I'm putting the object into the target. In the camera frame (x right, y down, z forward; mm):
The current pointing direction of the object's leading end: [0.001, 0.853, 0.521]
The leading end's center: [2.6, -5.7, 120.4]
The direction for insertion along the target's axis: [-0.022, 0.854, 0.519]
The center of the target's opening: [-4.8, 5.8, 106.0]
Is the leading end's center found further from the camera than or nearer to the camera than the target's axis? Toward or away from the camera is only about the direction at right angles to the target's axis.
Further

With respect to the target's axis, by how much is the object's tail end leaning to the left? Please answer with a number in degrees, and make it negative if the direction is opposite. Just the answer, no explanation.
+1

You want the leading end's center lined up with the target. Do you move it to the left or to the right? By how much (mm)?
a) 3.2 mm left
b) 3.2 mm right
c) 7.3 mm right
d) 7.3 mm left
d
